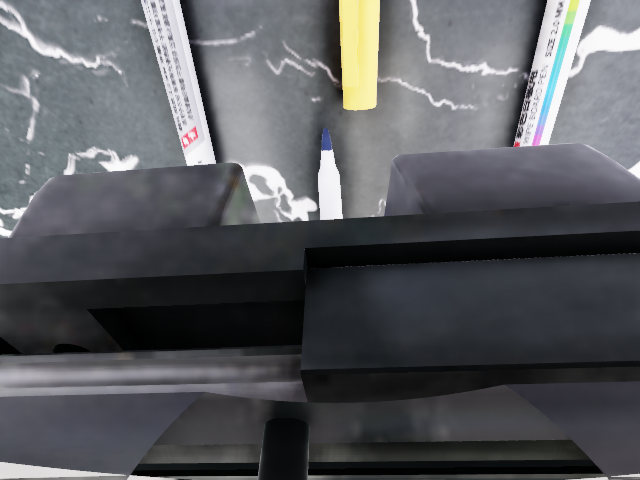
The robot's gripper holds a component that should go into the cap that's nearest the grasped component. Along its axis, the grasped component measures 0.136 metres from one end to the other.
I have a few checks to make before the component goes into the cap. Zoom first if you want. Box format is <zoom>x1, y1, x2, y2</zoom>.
<zoom>250, 70, 400, 220</zoom>
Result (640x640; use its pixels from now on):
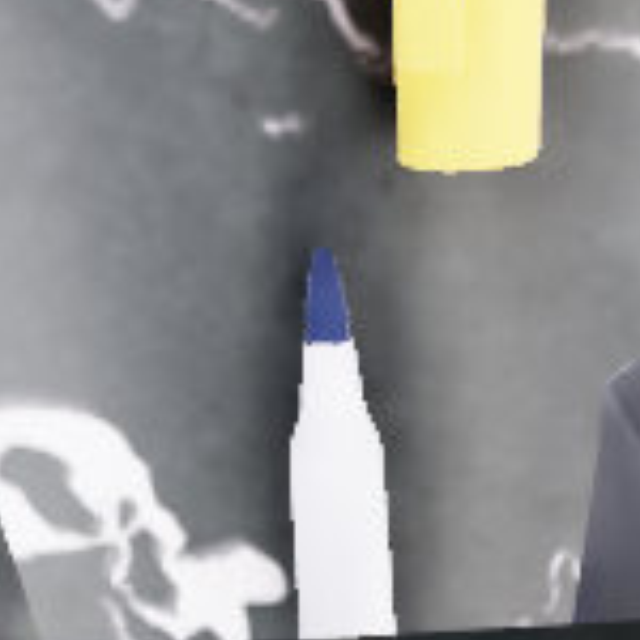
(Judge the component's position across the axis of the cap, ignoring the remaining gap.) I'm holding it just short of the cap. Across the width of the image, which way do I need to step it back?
To the right.
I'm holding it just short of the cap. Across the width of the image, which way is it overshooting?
To the left.
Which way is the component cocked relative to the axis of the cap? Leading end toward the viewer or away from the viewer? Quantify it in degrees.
Away, 6.2°
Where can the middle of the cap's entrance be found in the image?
(468,158)
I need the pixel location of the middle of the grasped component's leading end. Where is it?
(321,246)
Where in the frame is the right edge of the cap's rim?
(528,154)
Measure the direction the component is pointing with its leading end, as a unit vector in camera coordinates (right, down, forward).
[-0.08, -0.90, -0.43]
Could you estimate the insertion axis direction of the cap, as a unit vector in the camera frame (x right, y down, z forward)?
[-0.07, -0.85, -0.52]
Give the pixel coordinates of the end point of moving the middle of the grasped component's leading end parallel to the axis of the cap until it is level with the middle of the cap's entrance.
(317,170)
